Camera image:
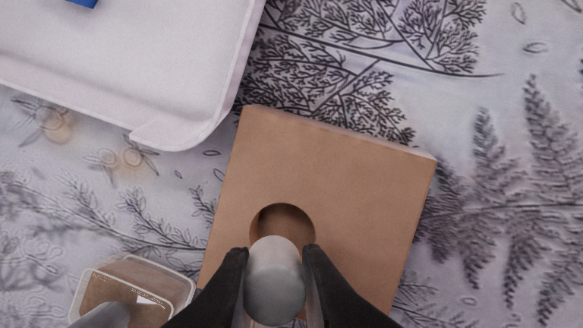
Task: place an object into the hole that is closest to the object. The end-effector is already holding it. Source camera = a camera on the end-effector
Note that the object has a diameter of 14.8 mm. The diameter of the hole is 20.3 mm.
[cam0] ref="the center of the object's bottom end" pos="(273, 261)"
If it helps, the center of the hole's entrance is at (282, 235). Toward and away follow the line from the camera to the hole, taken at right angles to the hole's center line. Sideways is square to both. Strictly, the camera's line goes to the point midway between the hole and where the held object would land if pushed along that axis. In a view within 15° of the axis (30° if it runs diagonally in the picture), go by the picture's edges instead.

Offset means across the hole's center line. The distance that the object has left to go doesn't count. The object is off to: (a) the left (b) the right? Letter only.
b
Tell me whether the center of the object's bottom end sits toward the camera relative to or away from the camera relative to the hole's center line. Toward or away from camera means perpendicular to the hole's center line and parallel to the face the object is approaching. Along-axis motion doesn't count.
Away
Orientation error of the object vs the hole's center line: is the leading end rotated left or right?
Left
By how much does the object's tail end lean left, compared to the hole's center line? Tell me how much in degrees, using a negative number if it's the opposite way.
-7
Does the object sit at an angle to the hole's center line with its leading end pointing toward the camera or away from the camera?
Away
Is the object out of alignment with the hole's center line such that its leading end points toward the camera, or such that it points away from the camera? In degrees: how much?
Away, 5 degrees
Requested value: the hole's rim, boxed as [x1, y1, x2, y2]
[249, 202, 315, 268]
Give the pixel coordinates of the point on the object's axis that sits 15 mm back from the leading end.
(273, 278)
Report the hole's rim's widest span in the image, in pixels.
67 px
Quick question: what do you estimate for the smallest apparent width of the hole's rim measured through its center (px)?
64 px
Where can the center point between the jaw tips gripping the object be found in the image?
(271, 238)
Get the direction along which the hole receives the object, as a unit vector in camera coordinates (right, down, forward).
[0.13, -0.12, 0.98]
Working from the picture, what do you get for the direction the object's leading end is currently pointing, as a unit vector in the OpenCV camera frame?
[-0.03, -0.10, 0.99]
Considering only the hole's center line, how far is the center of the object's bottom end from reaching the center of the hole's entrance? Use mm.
17.2 mm
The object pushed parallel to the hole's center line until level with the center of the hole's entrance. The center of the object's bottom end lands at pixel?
(282, 245)
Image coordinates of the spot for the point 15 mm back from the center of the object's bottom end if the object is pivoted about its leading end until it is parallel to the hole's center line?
(264, 279)
